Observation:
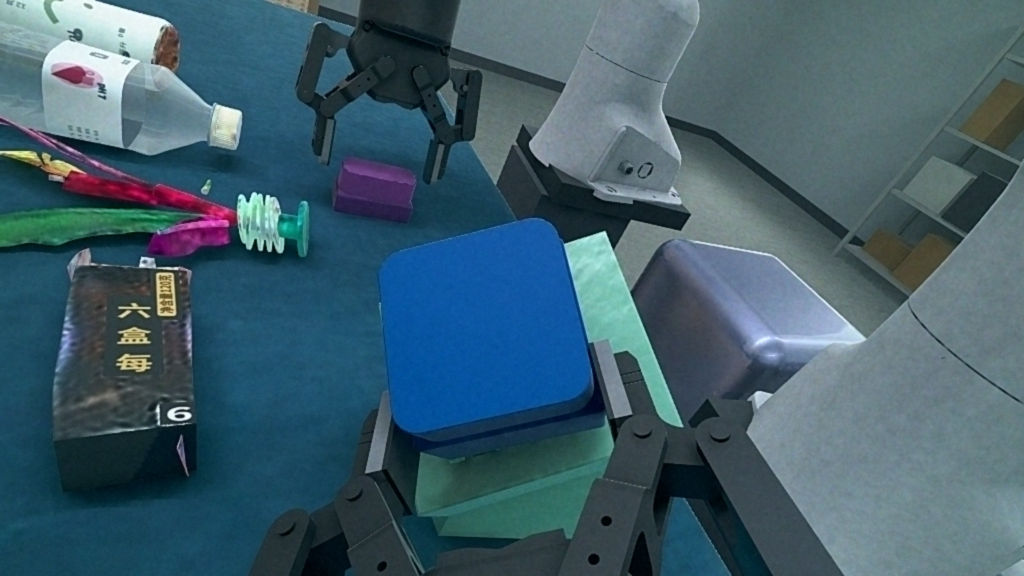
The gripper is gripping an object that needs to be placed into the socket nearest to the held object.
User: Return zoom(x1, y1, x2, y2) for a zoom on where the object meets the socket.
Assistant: zoom(340, 176, 740, 576)
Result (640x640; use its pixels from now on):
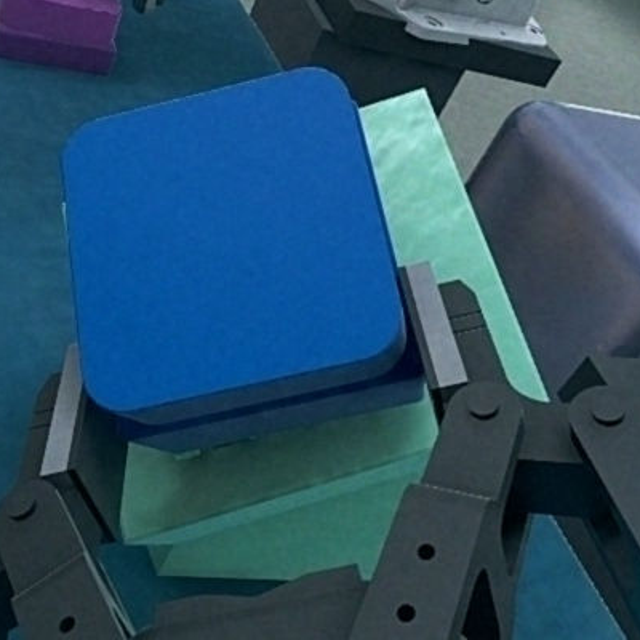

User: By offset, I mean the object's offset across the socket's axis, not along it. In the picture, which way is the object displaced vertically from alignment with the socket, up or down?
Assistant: Down

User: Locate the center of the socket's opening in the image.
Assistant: (267, 299)

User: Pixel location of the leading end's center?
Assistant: (272, 301)

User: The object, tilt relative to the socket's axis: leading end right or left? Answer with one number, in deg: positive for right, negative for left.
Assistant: 0.9

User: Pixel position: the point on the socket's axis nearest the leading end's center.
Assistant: (263, 292)

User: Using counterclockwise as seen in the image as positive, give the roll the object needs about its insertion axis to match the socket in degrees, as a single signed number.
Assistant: 4.9

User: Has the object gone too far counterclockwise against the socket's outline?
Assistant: No

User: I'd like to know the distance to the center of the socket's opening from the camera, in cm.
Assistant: 23.7 cm

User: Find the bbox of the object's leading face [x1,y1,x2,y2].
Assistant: [137, 159, 427, 455]

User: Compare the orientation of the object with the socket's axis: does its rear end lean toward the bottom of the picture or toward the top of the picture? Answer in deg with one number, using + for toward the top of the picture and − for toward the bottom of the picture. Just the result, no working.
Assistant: -1.1

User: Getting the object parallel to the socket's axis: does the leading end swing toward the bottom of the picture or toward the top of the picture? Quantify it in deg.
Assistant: 1.1° down

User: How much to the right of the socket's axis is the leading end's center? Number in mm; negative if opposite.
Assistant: 2

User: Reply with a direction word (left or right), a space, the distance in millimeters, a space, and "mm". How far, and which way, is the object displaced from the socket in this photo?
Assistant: right 2 mm

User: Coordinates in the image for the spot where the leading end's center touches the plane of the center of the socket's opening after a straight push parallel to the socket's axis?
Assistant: (276, 307)

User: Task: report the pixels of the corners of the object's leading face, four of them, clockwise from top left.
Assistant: (137, 214), (367, 159), (427, 400), (168, 455)
